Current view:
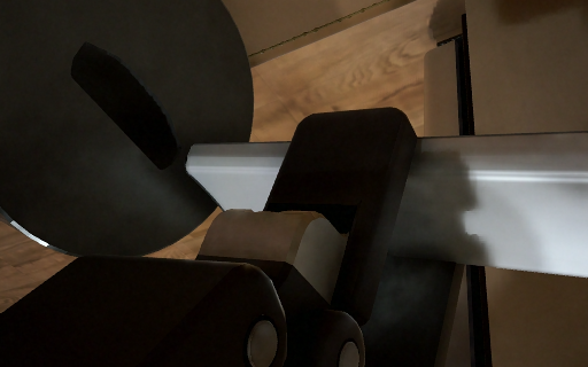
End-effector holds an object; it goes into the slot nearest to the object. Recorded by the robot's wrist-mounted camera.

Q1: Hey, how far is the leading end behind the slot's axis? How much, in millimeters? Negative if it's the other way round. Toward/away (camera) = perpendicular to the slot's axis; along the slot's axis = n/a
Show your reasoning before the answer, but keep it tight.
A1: Leading end at x=221, y=192, slot at x=133, y=105
Gap along the axis ≈ 5.7 mm
Pushed straight in, it lands at x=207, y=188
Its miss has a component of 88.0 px away from the viewer
Scale that way ≈ 3.67 px/mm
Offset = 88.0 / 3.67 = 24.0 mm
So: 24.0
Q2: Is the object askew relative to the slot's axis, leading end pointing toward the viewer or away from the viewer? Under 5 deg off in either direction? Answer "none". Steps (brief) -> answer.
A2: If it were straight, the object would be seen about 38° from end-on
It's seen about 47° from end-on
Its rear end leans 47 - 38 = 9° away from the viewer, so its leading end points toward the viewer
So: Toward
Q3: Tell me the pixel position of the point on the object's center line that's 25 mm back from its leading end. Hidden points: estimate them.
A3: x=305, y=195
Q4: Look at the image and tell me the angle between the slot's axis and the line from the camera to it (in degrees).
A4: 28
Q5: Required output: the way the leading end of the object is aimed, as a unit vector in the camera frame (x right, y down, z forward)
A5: [-0.81, -0.02, 0.58]
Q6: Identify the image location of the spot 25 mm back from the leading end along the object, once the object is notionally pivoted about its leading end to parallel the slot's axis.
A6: x=291, y=210
